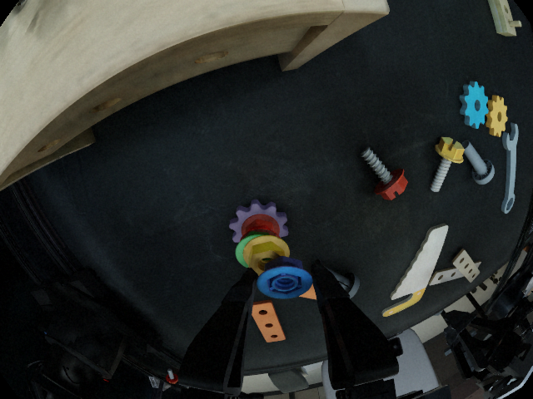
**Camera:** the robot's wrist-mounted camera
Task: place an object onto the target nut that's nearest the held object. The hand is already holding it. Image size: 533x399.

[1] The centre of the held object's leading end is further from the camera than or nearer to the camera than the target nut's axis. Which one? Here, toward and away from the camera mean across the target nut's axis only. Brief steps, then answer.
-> Leading end at (284, 269), target nut at (266, 264)
Gap along the axis ≈ 9.1 mm
Pushed straight on, it lands at (282, 260)
Its miss has a component of 3.0 px nearer to the camera
Scale that way ≈ 1.05 px/mm
Offset = 3.0 / 1.05 = 2.9 mm
=> nearer
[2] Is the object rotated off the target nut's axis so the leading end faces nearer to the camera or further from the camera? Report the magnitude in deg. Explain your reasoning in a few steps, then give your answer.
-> If it were straight, the object would be seen about 45° from end-on
It's seen about 51° from end-on
Its tail end leans 51 - 45 = 6° further from the camera, so its leading end points nearer to the camera
=> nearer, 6°
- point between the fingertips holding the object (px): (284, 266)
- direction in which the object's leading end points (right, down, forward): [0.02, -0.54, 0.84]
